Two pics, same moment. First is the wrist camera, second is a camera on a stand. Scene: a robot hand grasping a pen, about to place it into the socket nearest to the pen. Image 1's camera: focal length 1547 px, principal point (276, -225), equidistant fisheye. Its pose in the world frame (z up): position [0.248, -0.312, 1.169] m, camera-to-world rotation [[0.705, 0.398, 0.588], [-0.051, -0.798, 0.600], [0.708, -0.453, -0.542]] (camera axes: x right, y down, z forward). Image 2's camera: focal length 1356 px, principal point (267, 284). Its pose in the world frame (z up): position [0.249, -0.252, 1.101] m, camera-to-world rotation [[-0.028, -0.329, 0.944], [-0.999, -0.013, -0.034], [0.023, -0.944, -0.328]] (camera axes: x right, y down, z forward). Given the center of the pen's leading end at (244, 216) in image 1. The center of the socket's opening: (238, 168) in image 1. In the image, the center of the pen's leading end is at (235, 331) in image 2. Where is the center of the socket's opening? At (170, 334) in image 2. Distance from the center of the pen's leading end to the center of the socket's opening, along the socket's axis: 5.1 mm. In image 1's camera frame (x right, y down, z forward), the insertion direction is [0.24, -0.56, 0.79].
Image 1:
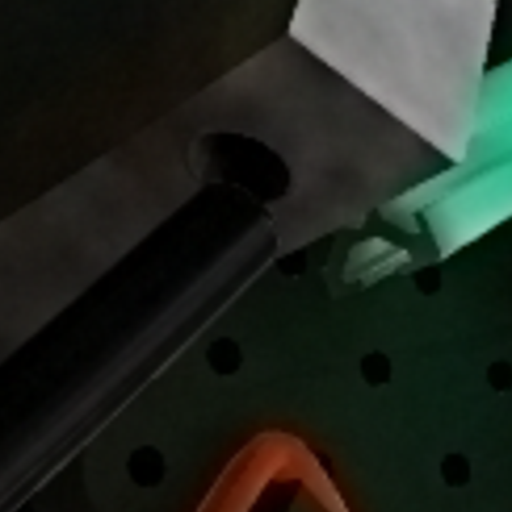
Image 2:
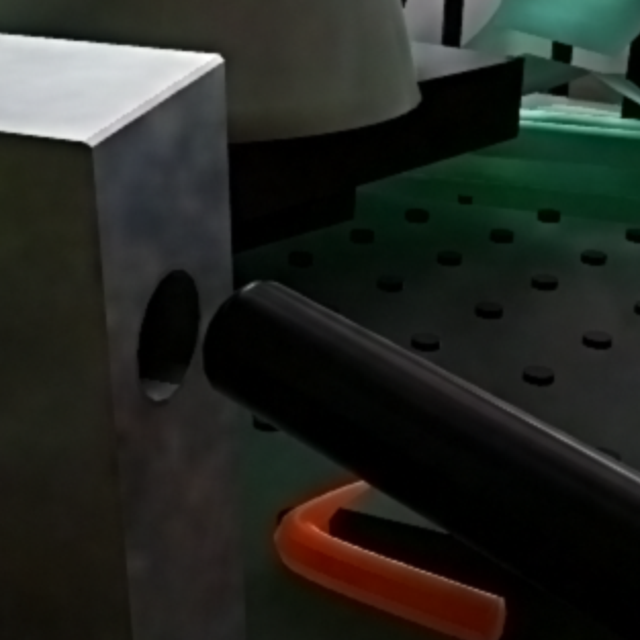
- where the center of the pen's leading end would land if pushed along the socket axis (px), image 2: (182, 321)
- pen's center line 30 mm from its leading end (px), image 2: (527, 494)
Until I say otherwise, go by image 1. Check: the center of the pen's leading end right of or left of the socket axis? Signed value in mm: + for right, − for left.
+2.3
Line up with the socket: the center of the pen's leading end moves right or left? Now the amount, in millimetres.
left, 2.3 mm
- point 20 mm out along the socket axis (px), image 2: (392, 374)
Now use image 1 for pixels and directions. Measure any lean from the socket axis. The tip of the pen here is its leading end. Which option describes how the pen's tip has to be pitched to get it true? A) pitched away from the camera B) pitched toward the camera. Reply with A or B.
B
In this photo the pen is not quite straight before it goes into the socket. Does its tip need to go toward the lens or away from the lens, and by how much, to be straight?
Toward the lens, 4°
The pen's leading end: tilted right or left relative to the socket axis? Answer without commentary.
right
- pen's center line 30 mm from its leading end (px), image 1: (62, 386)
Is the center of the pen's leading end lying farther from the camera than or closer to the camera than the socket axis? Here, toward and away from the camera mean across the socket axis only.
farther
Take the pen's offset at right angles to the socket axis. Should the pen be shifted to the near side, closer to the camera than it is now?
Yes
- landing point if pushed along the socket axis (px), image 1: (256, 181)
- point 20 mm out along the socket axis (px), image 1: (186, 314)
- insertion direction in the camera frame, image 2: [-0.92, -0.15, 0.36]
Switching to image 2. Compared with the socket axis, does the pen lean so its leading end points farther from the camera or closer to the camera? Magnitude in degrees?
farther, 15°
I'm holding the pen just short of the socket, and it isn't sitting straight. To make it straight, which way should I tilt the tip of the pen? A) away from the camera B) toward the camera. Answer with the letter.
B
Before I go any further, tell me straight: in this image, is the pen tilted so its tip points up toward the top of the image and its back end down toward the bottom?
Yes
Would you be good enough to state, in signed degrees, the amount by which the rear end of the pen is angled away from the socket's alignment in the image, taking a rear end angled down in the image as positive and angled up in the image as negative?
+16°
